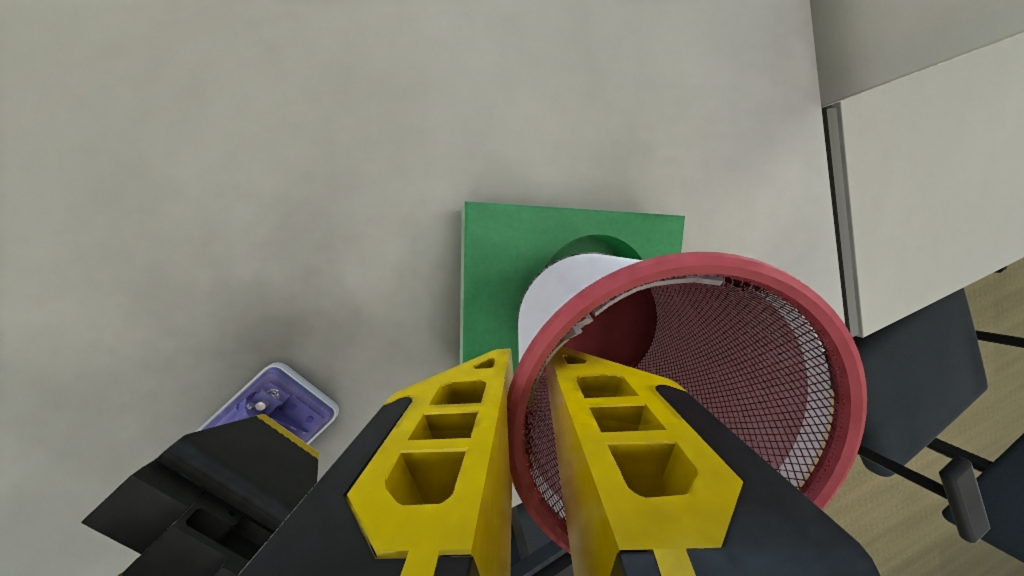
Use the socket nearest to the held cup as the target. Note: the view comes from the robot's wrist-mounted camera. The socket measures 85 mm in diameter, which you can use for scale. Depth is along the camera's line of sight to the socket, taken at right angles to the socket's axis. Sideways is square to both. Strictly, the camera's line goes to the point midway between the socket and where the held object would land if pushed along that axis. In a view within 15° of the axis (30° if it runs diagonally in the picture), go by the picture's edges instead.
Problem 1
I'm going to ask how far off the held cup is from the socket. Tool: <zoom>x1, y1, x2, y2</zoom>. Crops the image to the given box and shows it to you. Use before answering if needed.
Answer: <zoom>360, 170, 690, 500</zoom>
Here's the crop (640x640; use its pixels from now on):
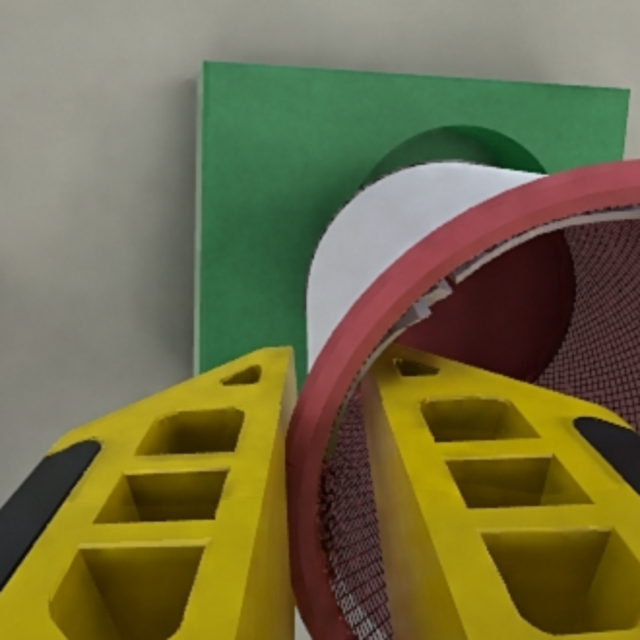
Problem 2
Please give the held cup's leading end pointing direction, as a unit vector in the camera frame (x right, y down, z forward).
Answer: [-0.01, -0.18, 0.98]
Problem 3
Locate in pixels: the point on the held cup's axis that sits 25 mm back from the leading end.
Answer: (465, 324)
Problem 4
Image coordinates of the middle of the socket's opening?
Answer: (458, 247)
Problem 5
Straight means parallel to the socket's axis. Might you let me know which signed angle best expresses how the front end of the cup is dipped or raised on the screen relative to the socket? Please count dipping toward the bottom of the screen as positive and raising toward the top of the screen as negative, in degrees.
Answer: -6.9°
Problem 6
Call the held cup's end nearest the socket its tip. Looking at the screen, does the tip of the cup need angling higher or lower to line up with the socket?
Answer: Lower
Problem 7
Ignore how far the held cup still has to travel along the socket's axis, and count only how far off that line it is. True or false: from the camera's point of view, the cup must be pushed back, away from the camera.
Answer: True
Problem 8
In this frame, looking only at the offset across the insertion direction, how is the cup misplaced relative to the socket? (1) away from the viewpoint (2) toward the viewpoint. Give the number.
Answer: 2
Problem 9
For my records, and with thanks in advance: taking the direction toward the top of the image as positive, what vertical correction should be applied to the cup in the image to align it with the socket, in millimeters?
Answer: +16.4 mm
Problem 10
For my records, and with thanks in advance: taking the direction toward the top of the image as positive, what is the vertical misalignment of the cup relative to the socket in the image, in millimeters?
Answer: -16.4 mm
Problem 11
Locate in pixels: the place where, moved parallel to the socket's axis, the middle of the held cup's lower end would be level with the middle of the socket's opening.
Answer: (400, 273)
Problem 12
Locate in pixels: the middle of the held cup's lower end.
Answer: (439, 295)
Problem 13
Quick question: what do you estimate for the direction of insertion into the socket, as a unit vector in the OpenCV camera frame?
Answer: [-0.21, -0.13, 0.97]
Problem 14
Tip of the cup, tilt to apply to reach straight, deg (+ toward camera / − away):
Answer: 9.3°
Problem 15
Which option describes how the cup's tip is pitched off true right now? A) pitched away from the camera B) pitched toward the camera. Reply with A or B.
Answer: A
